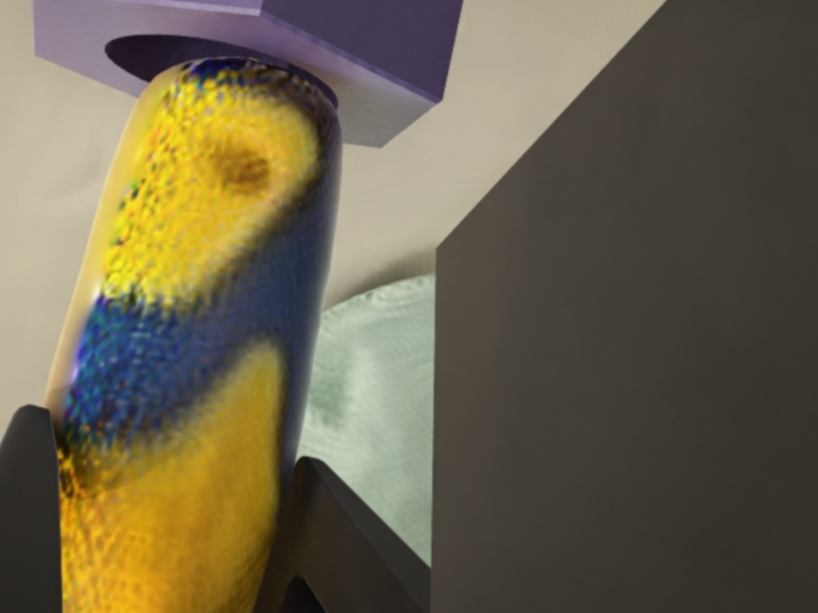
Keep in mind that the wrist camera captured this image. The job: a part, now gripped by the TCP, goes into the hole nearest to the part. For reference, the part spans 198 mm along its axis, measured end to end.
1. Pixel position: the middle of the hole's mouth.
[225, 78]
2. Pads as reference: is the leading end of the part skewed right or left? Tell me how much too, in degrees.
1° left
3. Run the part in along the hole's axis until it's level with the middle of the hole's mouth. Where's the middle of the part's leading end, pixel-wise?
[254, 77]
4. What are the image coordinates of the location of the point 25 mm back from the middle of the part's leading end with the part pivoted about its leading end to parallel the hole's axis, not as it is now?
[207, 268]
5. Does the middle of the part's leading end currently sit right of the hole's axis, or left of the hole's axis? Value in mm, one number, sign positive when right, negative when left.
4
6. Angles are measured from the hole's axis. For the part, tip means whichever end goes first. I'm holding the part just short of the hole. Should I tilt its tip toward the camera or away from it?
Toward the camera.
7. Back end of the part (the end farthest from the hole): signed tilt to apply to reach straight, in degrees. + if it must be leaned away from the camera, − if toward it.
11°
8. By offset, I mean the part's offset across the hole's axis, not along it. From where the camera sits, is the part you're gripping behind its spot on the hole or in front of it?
In front
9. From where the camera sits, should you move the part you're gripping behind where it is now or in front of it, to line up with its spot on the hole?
Behind
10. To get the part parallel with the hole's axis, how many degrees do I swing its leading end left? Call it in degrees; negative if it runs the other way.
-1
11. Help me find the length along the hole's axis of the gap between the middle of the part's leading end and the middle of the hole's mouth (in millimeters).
1
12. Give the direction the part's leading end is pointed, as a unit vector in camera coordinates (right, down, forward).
[0.16, -0.90, 0.41]
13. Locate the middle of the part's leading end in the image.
[251, 86]
